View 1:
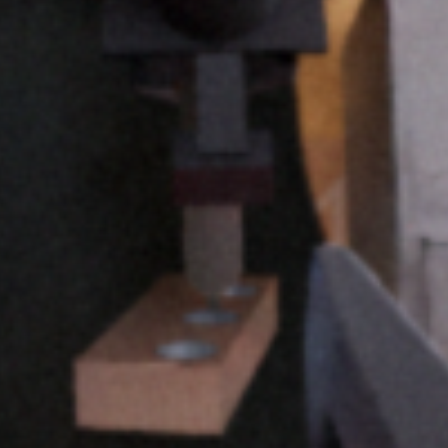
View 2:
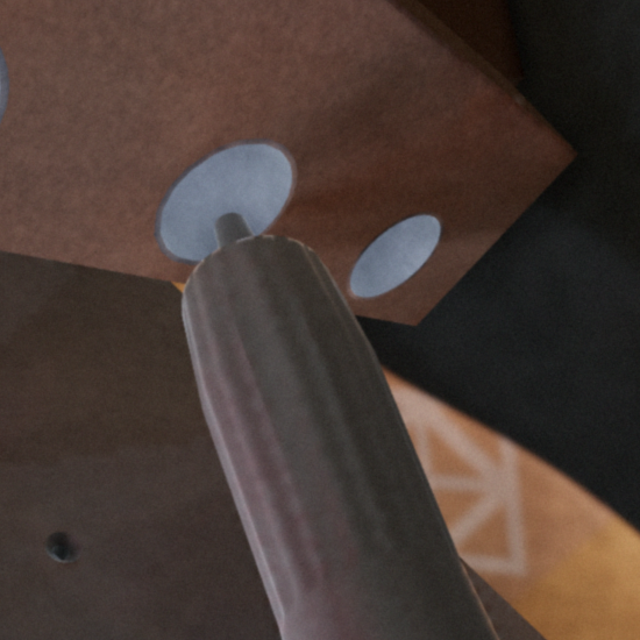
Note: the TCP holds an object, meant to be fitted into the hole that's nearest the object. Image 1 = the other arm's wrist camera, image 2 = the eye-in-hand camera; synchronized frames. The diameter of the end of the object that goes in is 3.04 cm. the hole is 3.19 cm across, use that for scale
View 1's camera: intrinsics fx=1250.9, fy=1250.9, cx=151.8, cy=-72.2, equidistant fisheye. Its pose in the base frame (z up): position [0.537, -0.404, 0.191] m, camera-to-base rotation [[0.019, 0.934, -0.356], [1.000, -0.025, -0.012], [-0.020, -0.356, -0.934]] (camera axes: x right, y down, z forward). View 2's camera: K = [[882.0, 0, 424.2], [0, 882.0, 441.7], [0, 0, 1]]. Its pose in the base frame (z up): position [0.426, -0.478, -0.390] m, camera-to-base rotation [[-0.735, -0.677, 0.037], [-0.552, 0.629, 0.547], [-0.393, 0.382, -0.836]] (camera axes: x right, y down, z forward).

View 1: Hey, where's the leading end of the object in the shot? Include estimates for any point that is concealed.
(213, 309)
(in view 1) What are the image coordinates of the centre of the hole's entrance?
(211, 317)
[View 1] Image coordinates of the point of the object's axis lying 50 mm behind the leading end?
(212, 236)
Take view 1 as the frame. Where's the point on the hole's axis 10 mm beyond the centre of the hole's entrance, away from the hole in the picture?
(211, 300)
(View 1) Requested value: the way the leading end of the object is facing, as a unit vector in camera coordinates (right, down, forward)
[0.04, 0.96, 0.27]
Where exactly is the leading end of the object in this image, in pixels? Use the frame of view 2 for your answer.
(230, 226)
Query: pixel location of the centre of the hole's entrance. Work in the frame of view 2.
(228, 204)
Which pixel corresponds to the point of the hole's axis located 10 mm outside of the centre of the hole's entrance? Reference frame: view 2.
(253, 237)
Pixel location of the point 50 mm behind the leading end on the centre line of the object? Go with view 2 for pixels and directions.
(297, 402)
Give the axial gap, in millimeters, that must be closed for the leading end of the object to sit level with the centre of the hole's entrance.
5.2 mm
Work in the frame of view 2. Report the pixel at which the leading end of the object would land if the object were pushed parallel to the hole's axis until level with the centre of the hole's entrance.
(217, 209)
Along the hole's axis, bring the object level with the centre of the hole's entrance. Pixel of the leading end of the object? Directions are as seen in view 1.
(214, 318)
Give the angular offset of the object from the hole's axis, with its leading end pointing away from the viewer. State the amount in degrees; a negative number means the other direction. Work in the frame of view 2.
16
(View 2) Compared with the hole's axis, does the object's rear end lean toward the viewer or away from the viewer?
toward
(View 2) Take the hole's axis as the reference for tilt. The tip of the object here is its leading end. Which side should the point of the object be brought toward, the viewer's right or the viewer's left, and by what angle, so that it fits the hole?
The viewer's left, 11°
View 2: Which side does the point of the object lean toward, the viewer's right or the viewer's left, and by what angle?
The viewer's right, 11°
